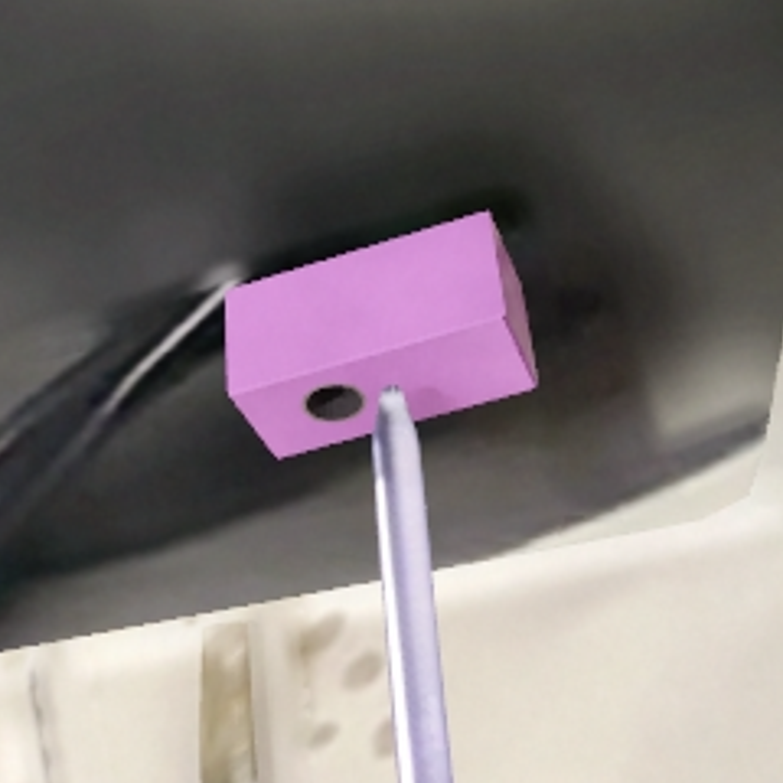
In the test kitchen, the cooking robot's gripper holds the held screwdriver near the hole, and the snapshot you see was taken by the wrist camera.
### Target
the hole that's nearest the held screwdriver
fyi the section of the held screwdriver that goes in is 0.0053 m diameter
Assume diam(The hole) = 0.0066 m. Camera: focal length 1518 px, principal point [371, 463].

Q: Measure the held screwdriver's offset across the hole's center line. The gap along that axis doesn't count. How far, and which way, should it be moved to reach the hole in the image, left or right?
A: 6.6 mm left
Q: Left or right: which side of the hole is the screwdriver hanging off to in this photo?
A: right
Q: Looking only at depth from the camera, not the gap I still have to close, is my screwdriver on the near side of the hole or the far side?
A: It's on the near side.
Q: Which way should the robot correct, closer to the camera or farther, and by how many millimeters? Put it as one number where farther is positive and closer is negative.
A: +6.5 mm
